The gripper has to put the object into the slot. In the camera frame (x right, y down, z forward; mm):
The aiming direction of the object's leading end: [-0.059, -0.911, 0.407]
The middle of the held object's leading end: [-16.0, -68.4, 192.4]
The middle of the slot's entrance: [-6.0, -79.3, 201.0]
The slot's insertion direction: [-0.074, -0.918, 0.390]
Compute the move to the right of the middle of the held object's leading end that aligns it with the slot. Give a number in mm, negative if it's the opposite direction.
11
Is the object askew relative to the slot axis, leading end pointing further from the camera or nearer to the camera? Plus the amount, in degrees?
further, 1°
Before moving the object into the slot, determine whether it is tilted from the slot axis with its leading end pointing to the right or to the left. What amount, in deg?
right, 1°
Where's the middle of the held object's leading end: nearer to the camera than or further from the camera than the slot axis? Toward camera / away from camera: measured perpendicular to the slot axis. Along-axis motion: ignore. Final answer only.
nearer
